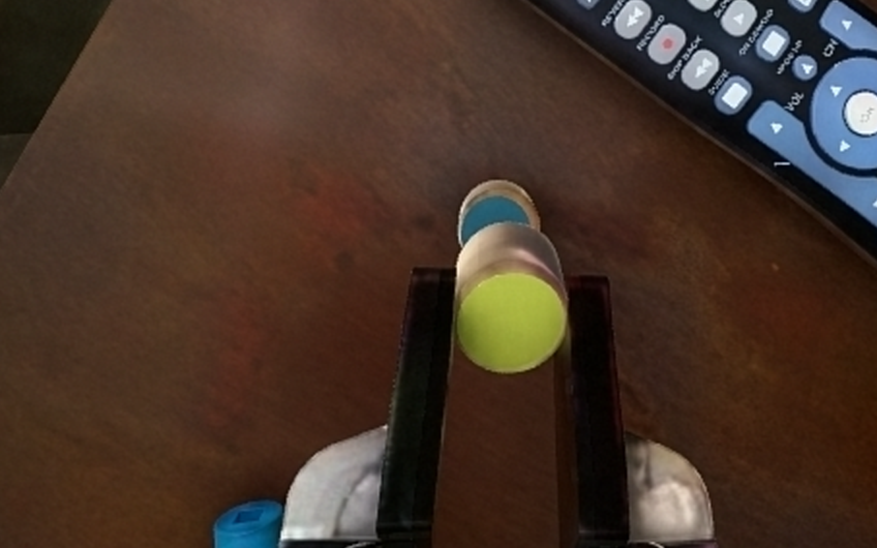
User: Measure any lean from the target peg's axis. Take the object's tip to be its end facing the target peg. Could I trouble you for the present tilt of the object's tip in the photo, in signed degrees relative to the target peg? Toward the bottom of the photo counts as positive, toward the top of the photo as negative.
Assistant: -11°
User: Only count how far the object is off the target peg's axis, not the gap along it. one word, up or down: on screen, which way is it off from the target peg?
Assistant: down
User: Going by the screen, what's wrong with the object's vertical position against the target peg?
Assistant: It's low
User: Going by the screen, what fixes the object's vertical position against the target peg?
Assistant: Bring it higher
